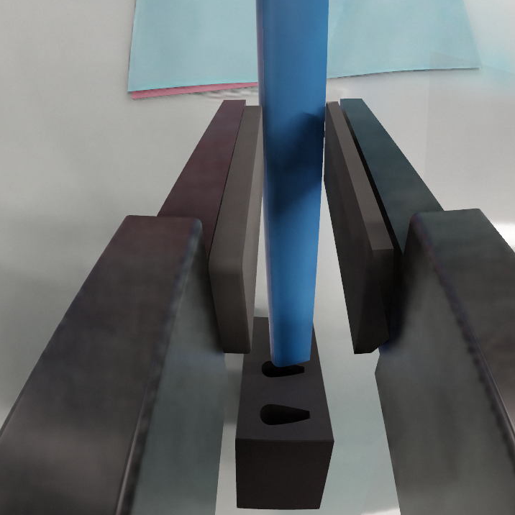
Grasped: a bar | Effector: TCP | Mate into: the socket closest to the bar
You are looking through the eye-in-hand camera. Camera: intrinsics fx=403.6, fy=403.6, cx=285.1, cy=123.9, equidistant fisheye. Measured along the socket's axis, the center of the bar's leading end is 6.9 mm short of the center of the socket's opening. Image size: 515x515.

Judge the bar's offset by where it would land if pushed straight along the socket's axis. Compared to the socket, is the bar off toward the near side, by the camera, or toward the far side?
Toward the near side, 2 mm.

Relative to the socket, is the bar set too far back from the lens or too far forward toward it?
Too far forward toward the lens, 2 mm.

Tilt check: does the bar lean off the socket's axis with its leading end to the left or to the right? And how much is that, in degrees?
2° right

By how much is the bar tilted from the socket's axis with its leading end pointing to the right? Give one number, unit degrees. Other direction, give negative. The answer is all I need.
+2

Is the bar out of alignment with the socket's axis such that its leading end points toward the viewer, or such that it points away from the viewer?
away

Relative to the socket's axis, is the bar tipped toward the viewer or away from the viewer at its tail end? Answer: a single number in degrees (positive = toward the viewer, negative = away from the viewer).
+22
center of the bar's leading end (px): x=290, y=357
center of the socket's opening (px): x=282, y=369
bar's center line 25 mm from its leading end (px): x=290, y=316
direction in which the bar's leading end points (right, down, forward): [0.00, 0.89, 0.45]
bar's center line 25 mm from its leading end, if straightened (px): x=295, y=296
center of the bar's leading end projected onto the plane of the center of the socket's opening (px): x=289, y=372
